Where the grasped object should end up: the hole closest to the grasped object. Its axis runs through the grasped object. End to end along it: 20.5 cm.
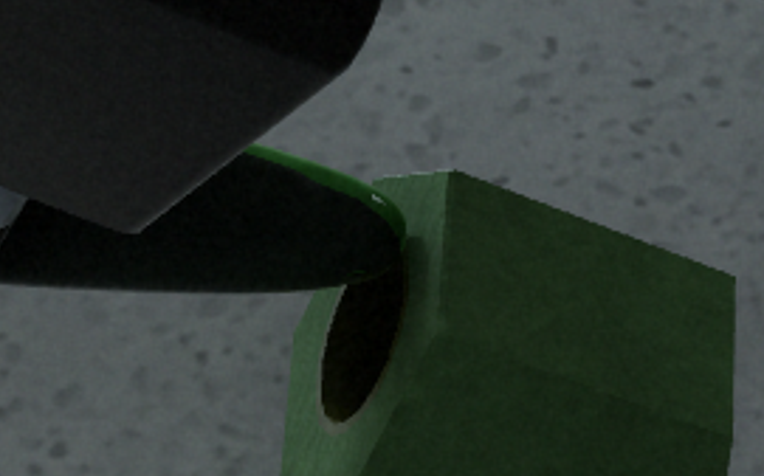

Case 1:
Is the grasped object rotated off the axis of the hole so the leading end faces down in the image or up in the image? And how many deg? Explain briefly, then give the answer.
Leading end at (406, 238)
10 mm back along its center line: (305, 225)
If it were straight, that would be at (315, 205)
The difference has a component of 22.1 px down in the image
At about 10.36 px/mm, that's 22.1 / 10.36 = 2.1 mm
Its tail end leans asin(2.1 / 10) = 12° that way, so its leading end points up in the image
Final answer: 12 degrees up
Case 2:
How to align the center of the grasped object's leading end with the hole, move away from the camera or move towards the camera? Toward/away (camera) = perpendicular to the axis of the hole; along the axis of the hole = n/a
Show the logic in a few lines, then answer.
Leading end at (406, 238), hole at (361, 332)
Gap along the axis ≈ 0.5 mm
Pushed straight in, it lands at (411, 240)
Its miss has a component of 15.3 px towards the camera
Scale that way ≈ 3.6 px/mm
Offset = 15.3 / 3.6 = 4.2 mm
Final answer: Away
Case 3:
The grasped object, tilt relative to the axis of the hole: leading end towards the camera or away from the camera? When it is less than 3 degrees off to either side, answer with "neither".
Towards
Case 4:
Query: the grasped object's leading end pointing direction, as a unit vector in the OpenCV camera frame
[0.98, 0.12, 0.17]
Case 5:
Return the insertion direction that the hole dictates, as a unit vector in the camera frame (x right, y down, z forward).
[0.88, 0.30, 0.37]
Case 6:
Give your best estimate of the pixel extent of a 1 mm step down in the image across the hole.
10.1
